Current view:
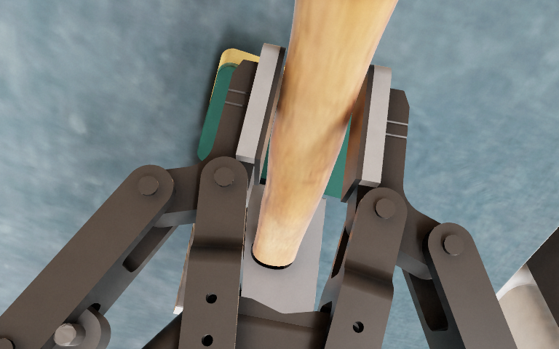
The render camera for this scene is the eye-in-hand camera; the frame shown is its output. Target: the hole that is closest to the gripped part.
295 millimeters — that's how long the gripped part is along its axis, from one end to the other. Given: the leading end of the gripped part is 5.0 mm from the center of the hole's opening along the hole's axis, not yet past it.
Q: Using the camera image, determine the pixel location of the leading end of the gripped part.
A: [274, 251]

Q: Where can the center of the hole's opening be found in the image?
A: [272, 253]

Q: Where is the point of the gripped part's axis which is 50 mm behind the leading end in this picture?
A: [280, 227]

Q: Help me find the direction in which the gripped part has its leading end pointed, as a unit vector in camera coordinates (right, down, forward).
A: [-0.08, 0.41, 0.91]

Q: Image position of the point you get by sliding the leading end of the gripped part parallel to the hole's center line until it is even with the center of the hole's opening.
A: [272, 252]

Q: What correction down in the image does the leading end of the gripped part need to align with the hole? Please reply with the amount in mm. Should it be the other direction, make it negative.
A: 0.0

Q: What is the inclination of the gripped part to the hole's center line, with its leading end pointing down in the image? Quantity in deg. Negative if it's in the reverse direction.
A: +3

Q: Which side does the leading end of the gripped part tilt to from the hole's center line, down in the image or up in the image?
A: down

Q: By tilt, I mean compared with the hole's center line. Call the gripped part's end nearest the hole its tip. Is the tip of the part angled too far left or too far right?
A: Too far right

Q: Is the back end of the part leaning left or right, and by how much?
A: Left, 9°

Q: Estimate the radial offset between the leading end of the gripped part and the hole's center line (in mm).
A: 0.1 mm
